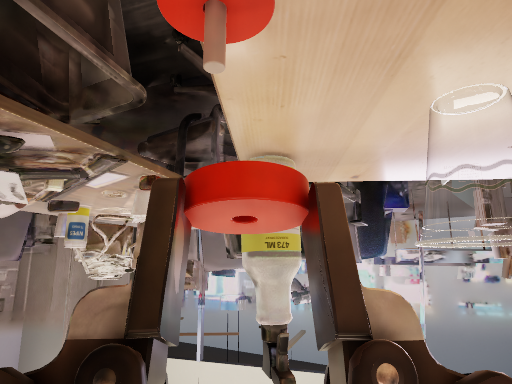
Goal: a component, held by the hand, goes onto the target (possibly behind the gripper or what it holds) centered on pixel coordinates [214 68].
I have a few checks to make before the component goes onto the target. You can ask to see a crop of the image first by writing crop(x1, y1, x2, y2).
crop(140, 10, 410, 280)
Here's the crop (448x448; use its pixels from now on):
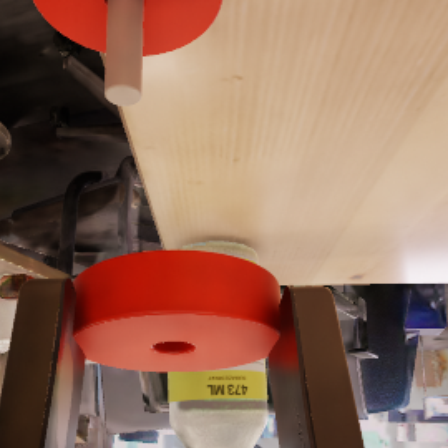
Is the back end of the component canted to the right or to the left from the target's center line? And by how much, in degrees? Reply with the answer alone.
0 degrees
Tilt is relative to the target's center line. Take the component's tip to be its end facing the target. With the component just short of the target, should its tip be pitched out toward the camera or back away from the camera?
Out toward the camera
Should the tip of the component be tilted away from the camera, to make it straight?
No
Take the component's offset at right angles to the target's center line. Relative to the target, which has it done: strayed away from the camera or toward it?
away
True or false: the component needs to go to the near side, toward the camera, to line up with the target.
True
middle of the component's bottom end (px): (175, 293)
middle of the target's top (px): (123, 97)
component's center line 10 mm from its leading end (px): (176, 347)
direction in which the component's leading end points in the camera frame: [-0.02, -0.94, 0.35]
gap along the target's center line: 35.9 mm
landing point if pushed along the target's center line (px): (176, 110)
